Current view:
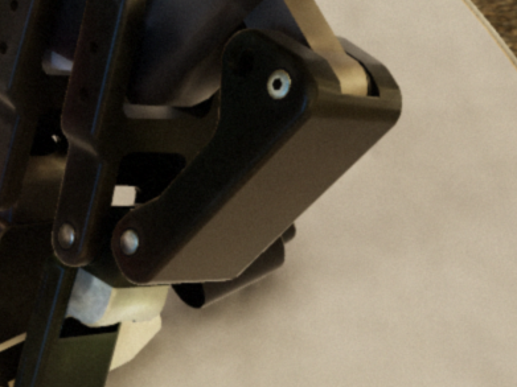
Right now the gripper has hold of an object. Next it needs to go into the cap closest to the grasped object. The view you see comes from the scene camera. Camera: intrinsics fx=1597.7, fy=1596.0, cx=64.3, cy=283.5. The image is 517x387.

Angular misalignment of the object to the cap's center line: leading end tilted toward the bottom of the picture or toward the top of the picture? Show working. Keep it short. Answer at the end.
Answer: Leading end at [150, 315]
30 mm back along its center line: [44, 366]
If it were straight, that would be at [46, 378]
The difference has a component of 11.5 px toward the top of the picture
At about 4.51 px/mm, that's 11.5 / 4.51 = 2.5 mm
Its back end leans asin(2.5 / 30) = 5° that way, so its leading end points toward the bottom of the picture
So: down

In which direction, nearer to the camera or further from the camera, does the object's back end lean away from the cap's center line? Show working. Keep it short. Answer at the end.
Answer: Leading end at [150, 315]
30 mm back along its center line: [44, 366]
If it were straight, that would be at [46, 378]
The difference has a component of 4.3 px nearer to the camera
At about 1.59 px/mm, that's 4.3 / 1.59 = 2.7 mm
Its back end leans asin(2.7 / 30) = 5° that way, so its leading end points further from the camera
So: nearer

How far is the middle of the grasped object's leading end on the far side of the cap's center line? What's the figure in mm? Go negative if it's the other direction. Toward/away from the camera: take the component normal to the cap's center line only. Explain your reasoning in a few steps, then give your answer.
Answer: Leading end at [150, 315], cap at [185, 280]
Gap along the axis ≈ 10.8 mm
Pushed straight in, it lands at [186, 293]
Its miss has a component of 6.2 px further from the camera
Scale that way ≈ 1.93 px/mm
Offset = 6.2 / 1.93 = 3.2 mm
So: 3.2
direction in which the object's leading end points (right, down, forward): [0.80, -0.37, 0.47]
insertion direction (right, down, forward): [0.79, -0.47, 0.39]
